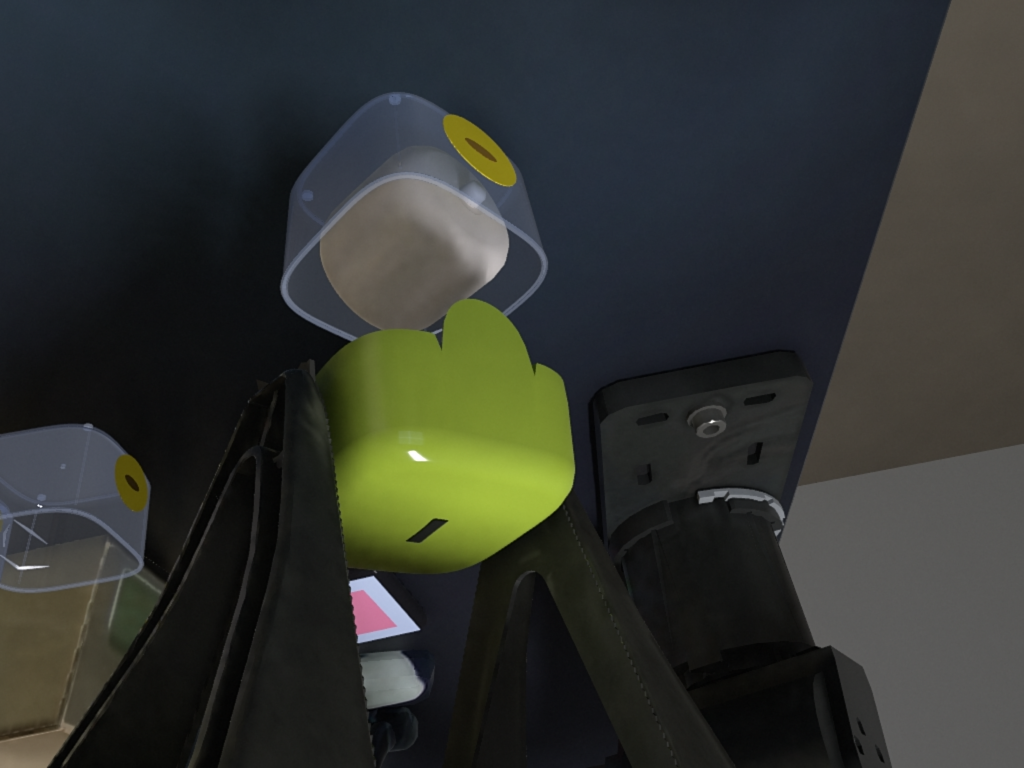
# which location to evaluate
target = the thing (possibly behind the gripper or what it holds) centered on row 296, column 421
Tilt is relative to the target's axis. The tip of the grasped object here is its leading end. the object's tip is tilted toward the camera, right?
yes

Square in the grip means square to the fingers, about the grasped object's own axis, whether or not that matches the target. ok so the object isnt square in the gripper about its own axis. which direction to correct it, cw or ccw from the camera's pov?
cw

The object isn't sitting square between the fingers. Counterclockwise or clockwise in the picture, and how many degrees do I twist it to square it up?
Clockwise, 10°

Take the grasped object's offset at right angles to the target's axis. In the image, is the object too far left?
Yes

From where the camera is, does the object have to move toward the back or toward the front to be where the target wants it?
back

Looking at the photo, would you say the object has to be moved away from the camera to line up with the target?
Yes
